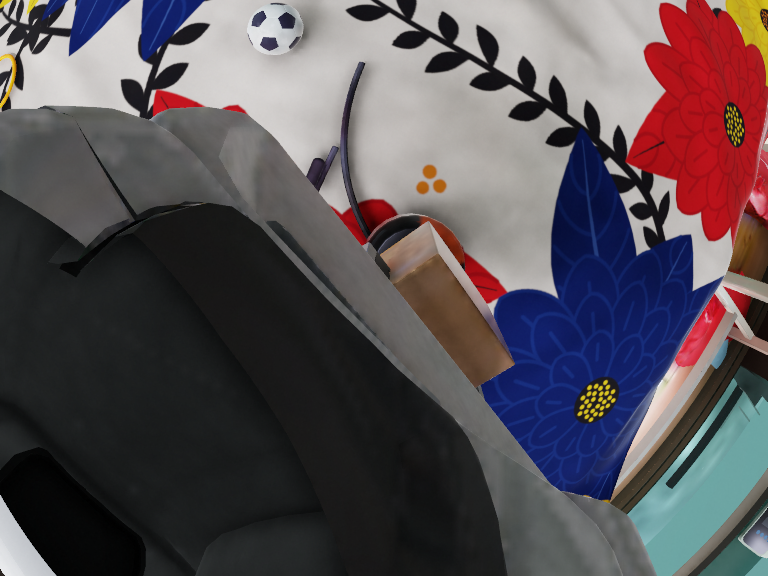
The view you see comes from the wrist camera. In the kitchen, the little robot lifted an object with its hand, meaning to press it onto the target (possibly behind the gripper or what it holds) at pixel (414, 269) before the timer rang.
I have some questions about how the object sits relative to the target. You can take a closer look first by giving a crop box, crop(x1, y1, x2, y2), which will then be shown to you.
crop(300, 140, 550, 390)
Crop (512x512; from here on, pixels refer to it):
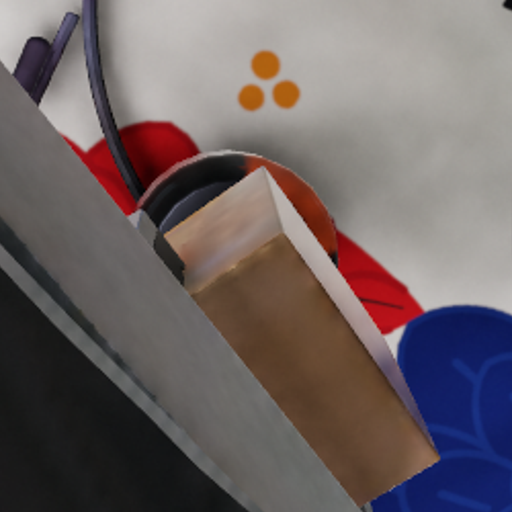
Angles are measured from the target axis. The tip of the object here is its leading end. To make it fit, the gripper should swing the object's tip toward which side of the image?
Left
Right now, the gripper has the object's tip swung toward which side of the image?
Right
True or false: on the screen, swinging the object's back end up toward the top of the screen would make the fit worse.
False
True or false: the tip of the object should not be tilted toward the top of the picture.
True
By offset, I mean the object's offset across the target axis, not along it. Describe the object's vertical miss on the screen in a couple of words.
Too far down
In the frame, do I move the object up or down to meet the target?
up
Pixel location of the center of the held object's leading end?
(234, 319)
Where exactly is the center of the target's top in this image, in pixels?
(233, 265)
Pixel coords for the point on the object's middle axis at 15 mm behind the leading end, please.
(236, 343)
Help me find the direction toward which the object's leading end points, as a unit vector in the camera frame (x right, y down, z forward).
[0.05, -0.38, 0.93]
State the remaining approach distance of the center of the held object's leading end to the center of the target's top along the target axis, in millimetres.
Hard to tell when looking along the axis: about 8 to 30 mm. A side view would help.
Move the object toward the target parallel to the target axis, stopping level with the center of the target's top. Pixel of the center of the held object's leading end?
(227, 304)
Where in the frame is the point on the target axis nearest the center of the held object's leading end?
(241, 277)
